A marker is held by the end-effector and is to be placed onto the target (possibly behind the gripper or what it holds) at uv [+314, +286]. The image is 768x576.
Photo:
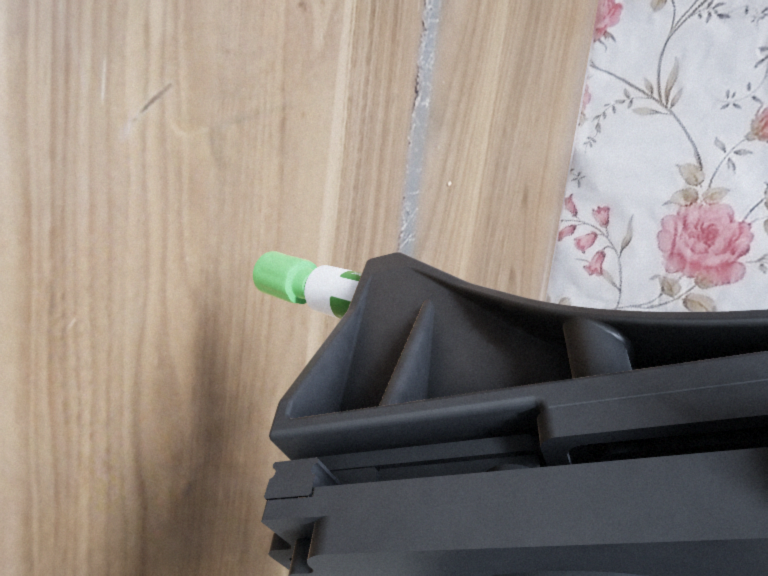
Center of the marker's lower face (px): (322, 288)
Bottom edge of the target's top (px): (310, 300)
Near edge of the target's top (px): (303, 282)
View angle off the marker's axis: 41.8 degrees
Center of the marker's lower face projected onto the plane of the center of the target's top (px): (321, 288)
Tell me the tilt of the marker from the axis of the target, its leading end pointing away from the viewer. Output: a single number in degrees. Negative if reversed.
-0.3
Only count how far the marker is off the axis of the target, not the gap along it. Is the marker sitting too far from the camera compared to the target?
Yes
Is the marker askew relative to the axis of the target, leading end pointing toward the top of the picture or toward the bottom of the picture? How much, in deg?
Down, 1.4 degrees
